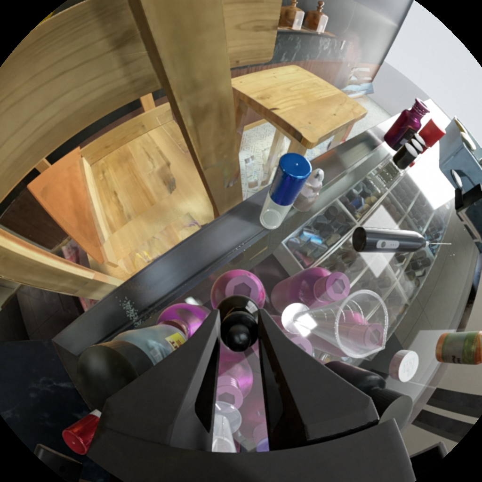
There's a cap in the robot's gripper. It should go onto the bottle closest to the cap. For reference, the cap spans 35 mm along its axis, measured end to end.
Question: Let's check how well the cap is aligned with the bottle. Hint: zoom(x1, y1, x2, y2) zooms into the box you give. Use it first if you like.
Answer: zoom(180, 270, 280, 370)
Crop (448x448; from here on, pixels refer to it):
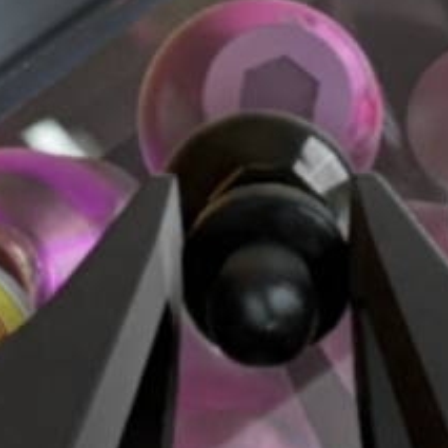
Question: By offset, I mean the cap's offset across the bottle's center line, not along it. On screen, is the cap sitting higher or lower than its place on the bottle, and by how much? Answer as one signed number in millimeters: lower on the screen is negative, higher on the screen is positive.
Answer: -4.9 mm
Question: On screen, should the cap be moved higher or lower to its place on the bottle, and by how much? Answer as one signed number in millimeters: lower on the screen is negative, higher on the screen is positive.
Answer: +4.9 mm
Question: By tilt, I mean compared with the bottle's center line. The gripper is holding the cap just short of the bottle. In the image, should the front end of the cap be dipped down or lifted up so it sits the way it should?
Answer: down
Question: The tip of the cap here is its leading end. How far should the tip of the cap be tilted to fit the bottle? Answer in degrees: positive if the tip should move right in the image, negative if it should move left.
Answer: -4°
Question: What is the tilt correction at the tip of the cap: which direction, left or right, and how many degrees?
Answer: Left, 4°
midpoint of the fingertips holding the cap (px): (264, 211)
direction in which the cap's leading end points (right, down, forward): [0.01, 0.22, 0.98]
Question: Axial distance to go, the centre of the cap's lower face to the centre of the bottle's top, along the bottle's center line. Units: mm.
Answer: Hard to tell from nearly end-on: about 0 to 10 mm. A look from the side would settle it.
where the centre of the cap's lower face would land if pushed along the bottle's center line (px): (265, 260)
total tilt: 7 degrees
